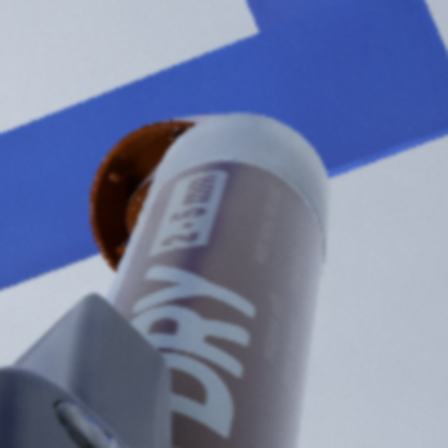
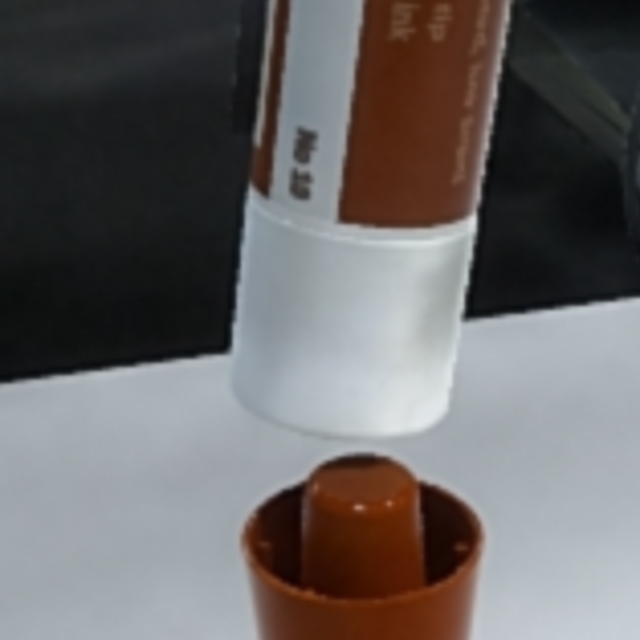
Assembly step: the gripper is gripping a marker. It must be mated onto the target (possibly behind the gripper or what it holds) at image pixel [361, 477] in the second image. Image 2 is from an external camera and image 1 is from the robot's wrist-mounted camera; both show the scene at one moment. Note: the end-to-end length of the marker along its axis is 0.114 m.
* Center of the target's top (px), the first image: (166, 220)
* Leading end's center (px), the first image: (242, 198)
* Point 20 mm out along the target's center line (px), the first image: (120, 258)
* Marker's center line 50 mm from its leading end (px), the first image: (191, 386)
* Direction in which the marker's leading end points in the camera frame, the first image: [0.10, -0.22, 0.97]
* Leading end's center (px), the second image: (337, 395)
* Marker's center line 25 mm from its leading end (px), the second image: (377, 91)
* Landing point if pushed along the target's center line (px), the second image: (338, 422)
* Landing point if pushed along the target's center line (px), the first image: (247, 193)
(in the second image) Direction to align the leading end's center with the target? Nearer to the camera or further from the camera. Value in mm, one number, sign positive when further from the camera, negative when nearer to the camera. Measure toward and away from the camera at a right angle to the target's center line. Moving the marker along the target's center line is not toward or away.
-9
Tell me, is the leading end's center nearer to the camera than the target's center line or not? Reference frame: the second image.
No
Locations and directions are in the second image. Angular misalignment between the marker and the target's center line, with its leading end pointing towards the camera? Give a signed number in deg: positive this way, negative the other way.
5
